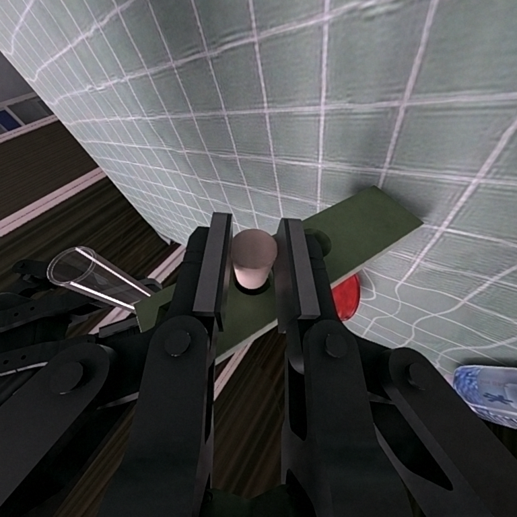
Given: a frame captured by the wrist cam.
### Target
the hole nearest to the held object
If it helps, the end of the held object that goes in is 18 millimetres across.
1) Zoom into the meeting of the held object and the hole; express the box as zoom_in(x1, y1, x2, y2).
zoom_in(180, 230, 280, 330)
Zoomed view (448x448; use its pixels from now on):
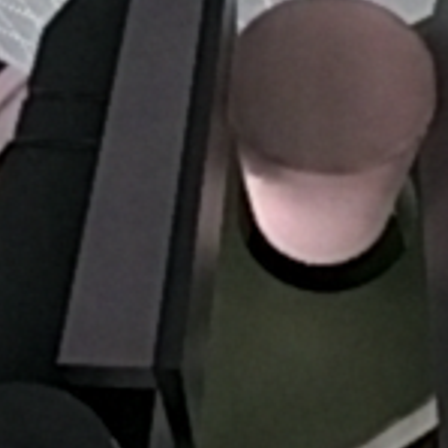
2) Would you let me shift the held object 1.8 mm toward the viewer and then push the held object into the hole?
No. That move goes the wrong way. Shift the held object 1.8 mm away from the viewer. Then slide it straight in.
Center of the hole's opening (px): (326, 205)
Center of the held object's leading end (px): (322, 200)
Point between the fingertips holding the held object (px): (337, 67)
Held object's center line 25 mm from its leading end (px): (329, 86)
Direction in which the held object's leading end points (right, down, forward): [-0.06, 0.49, 0.87]
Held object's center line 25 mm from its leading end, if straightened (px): (321, 86)
